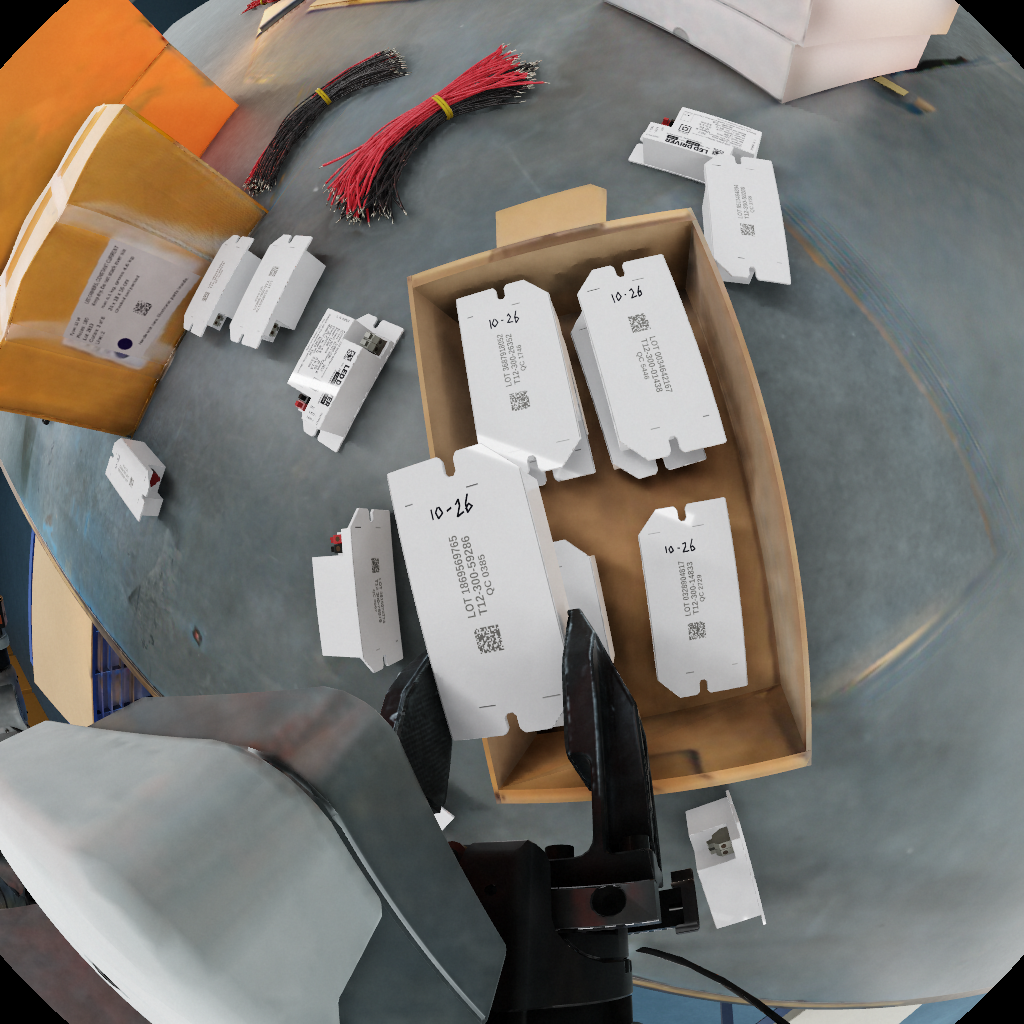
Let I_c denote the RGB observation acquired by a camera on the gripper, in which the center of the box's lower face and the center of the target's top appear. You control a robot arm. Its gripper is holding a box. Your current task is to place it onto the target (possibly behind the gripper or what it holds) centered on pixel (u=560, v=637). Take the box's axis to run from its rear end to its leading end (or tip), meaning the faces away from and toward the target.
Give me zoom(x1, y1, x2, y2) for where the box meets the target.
zoom(230, 270, 700, 740)
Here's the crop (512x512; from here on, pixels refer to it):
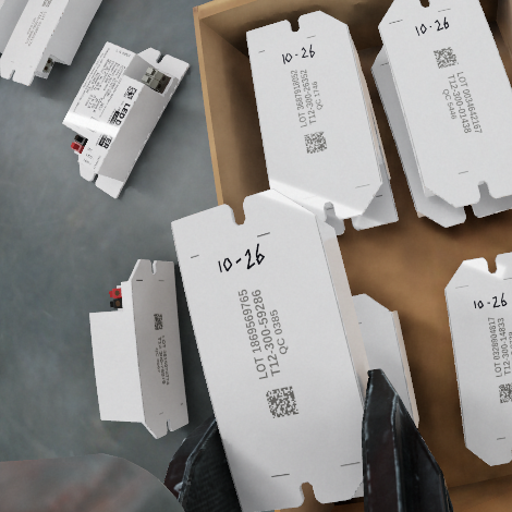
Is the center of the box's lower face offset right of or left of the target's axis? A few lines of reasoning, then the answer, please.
Leading end at (297, 345), target at (359, 400)
Gap along the axis ≈ 50.4 mm
Pushed straight on, it lands at (331, 330)
Its miss has a component of 29.0 px left
Scale that way ≈ 2.47 px/mm
Offset = 29.0 / 2.47 = 11.7 mm
So: left
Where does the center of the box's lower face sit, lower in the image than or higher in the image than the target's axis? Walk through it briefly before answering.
Leading end at (297, 345), target at (359, 400)
Gap along the axis ≈ 50.4 mm
Pushed straight on, it lands at (331, 330)
Its miss has a component of 68.9 px up in the image
Scale that way ≈ 2.46 px/mm
Offset = 68.9 / 2.46 = 28.0 mm
So: higher
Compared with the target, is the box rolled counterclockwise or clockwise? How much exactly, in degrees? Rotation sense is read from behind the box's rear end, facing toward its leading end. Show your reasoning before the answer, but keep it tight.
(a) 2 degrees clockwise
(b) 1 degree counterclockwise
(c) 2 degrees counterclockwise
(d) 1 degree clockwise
Across its leading end, its midline runs from (272, 244) to (322, 443)
Matched to the target, that would run from (276, 244) to (318, 443)
So it's rolled about 2° counterclockwise
So: c
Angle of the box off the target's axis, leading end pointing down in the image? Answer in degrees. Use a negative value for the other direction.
0
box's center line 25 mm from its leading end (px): (272, 355)
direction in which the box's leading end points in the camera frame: [0.24, 0.05, 0.97]
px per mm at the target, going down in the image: 2.4
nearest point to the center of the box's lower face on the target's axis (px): (334, 436)
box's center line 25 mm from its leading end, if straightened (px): (271, 356)
